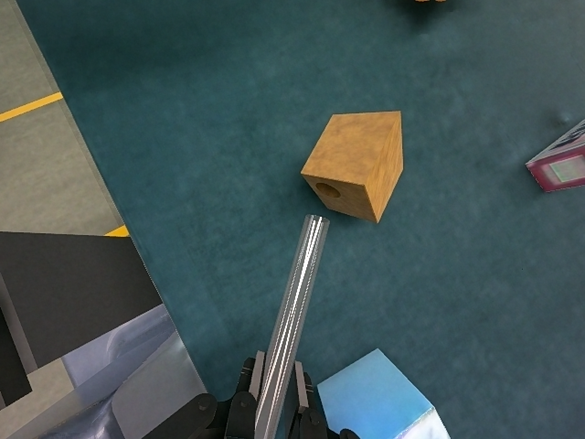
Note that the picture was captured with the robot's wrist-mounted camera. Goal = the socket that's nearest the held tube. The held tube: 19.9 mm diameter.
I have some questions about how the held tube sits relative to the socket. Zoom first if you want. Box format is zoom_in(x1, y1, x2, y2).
zoom_in(210, 180, 370, 340)
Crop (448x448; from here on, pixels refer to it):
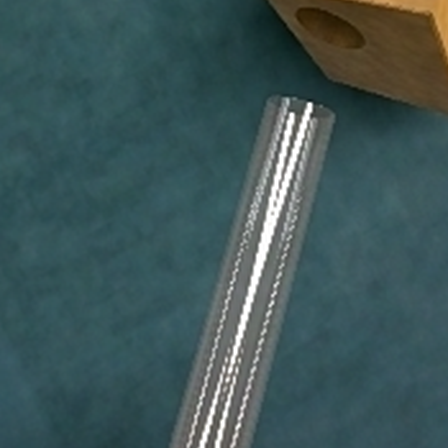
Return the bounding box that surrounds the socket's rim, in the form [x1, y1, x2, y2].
[295, 6, 365, 49]
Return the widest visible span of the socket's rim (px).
77
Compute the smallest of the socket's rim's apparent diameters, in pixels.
28
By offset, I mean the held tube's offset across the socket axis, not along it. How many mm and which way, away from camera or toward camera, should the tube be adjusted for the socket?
5.3 mm away from the camera.
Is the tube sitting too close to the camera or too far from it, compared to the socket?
Too close
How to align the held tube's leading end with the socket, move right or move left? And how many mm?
3.3 mm left
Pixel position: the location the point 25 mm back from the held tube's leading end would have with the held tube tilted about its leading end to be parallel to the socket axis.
[260, 185]
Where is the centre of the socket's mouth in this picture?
[329, 29]
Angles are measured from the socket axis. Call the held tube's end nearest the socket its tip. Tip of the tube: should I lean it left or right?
Right.
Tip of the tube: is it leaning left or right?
Left.
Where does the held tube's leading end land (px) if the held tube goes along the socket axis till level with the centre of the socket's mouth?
[342, 28]
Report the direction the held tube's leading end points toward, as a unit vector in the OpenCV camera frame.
[0.28, -0.94, 0.18]
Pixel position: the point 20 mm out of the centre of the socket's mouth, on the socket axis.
[299, 85]
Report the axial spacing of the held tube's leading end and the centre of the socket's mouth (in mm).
27.0
